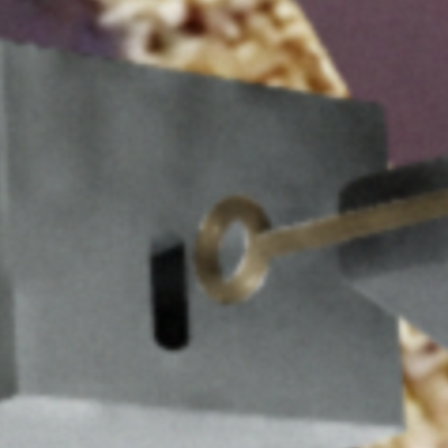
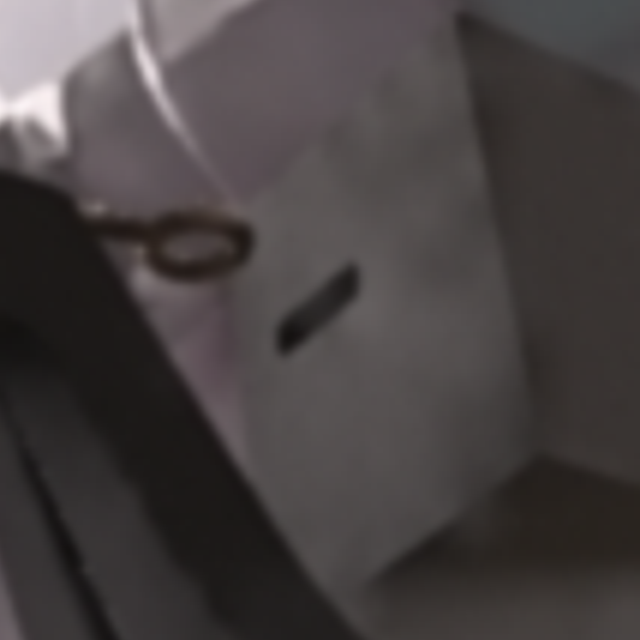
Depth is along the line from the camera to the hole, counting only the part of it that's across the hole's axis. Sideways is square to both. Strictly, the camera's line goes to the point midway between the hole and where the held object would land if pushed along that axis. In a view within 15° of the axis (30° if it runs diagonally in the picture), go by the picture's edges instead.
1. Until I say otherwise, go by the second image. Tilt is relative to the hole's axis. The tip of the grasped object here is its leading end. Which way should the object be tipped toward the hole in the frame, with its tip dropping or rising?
dropping
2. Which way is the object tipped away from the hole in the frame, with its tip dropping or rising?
rising
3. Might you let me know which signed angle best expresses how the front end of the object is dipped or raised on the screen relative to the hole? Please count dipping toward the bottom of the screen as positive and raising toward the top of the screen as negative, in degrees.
-8.0°
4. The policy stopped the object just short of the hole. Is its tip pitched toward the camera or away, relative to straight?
Its tip is pitched toward the camera.
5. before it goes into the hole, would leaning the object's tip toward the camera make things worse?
yes
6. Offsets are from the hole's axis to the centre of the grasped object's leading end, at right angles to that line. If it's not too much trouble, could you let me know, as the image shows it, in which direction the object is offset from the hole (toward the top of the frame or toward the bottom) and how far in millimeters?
Toward the top of the frame, 2 mm
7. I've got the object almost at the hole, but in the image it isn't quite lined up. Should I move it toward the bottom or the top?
bottom
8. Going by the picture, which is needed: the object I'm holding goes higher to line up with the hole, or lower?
lower
